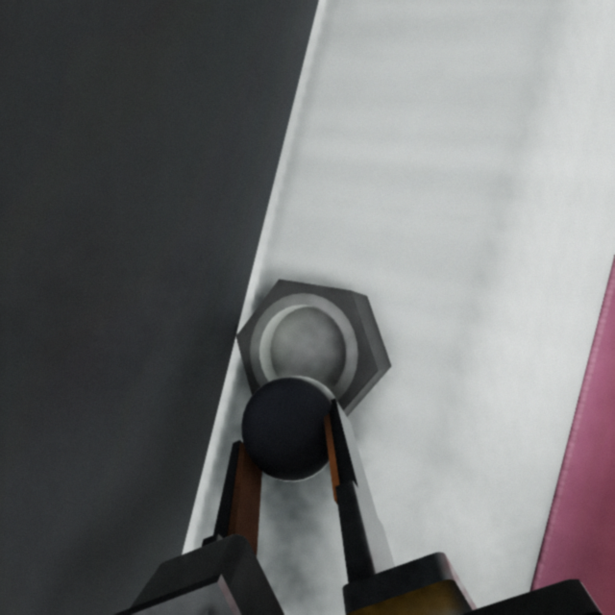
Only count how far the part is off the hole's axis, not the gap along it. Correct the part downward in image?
No
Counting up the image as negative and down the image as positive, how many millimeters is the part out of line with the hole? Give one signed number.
+32.9 mm
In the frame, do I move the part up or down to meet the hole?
up
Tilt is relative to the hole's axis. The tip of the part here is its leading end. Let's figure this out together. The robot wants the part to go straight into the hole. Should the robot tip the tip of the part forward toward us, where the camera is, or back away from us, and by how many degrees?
Forward toward us, 11 degrees.
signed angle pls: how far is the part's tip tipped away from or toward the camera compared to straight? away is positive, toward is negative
+11°
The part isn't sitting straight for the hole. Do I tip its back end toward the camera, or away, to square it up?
Away
